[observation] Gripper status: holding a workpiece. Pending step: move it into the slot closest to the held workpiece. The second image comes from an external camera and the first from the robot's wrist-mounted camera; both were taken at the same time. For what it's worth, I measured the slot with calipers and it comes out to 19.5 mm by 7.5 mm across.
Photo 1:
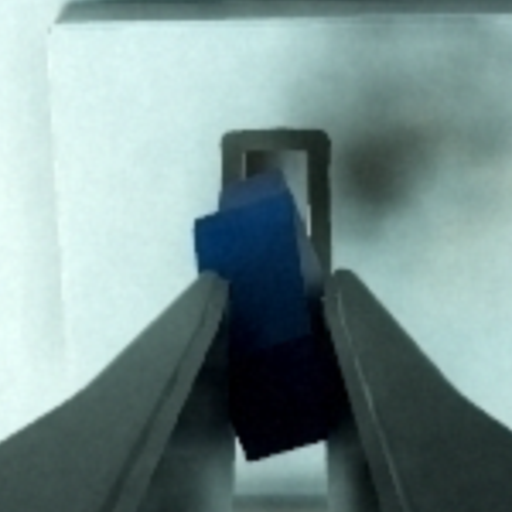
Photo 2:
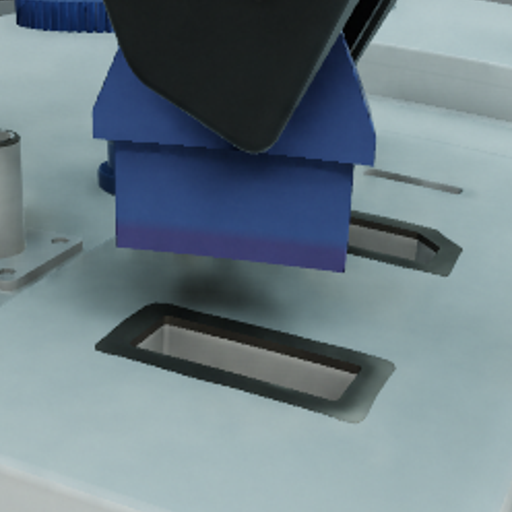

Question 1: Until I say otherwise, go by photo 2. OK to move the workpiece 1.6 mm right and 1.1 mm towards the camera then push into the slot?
No. Turn the workpiece 19 degrees clockwise, as seen from its back end. Then make that move, and guide it straight in.
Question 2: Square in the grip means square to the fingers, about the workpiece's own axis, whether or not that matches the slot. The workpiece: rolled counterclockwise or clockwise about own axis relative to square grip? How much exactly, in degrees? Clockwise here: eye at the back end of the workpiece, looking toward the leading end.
Counterclockwise, 19 degrees
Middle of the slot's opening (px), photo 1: (276, 232)
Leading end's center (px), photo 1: (281, 254)
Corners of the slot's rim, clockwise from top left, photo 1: (241, 150), (308, 149), (311, 311), (245, 311)
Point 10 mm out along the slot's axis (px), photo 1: (277, 273)
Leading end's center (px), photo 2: (232, 245)
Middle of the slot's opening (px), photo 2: (245, 354)
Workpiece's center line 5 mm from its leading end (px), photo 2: (236, 188)
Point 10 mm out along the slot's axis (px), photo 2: (252, 245)
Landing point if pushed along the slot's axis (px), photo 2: (227, 347)
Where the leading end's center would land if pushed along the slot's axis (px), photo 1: (280, 216)
